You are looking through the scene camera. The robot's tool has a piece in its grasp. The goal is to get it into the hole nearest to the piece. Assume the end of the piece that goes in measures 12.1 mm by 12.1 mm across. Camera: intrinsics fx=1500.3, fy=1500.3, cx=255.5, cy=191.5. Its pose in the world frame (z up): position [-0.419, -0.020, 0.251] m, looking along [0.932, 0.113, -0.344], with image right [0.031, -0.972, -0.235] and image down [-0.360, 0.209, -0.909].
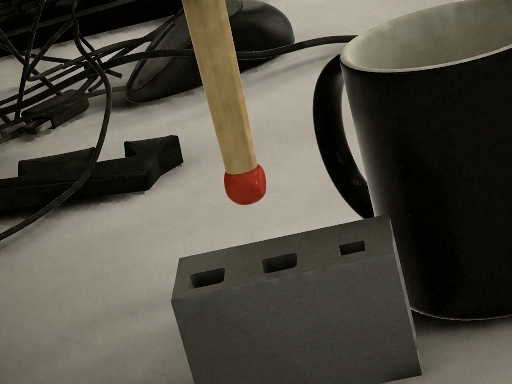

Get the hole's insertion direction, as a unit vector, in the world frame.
[0.00, 0.00, -1.00]
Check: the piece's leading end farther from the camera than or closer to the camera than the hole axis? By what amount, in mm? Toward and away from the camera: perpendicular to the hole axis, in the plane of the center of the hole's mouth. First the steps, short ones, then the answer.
Bottom at [249, 200], hole at [278, 263]
Gap along the axis ≈ 27.8 mm
Pushed straight in, it lands at [268, 273]
Its miss has a component of 7.3 px closer to the camera
Scale that way ≈ 1.14 px/mm
Offset = 7.3 / 1.14 = 6.4 mm
Final answer: Closer, 6.4 mm
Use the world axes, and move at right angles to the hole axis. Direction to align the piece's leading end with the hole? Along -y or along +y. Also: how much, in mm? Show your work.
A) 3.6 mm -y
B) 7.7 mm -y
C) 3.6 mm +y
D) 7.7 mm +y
Move right ≈ 4.4 mm, along [0.12, -0.99, 0.00]
Move farther from the camera ≈ 6.4 mm, along [0.99, 0.12, 0.00]
y: 4.4 × -0.99 + 6.4 × 0.12 = -3.6 mm
Final answer: A
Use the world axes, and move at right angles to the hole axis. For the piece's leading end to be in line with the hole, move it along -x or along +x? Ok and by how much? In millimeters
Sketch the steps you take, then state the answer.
Move right ≈ 4.4 mm, along [0.12, -0.99, 0.00]
Move farther from the camera ≈ 6.4 mm, along [0.99, 0.12, 0.00]
x: 4.4 × 0.12 + 6.4 × 0.99 = 6.9 mm
Final answer: +x, 6.9 mm
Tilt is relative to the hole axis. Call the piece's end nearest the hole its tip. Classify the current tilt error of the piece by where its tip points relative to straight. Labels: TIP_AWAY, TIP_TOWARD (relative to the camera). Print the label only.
TIP_AWAY
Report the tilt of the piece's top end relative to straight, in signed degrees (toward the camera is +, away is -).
+3°
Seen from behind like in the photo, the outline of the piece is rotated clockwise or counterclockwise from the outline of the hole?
clockwise
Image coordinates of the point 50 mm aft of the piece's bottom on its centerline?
[217, 61]
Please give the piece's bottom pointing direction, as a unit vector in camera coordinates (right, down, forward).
[0.20, 0.90, 0.39]
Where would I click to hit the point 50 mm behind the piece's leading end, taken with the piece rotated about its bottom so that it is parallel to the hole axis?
[212, 60]
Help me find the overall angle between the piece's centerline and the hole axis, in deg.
3 deg
